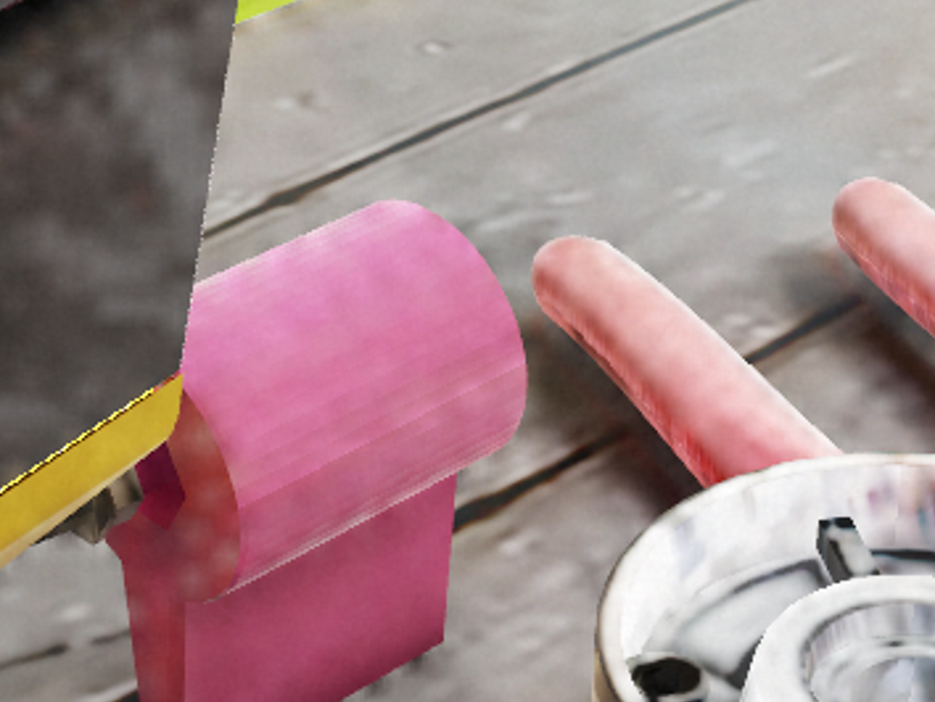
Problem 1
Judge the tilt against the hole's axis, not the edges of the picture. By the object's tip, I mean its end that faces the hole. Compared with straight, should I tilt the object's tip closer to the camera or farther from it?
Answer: Closer to the camera.

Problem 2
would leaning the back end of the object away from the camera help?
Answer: yes

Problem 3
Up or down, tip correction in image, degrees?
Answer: Up 4°

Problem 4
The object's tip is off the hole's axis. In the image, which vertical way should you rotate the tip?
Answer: Up

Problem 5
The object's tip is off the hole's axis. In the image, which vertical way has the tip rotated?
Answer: Down
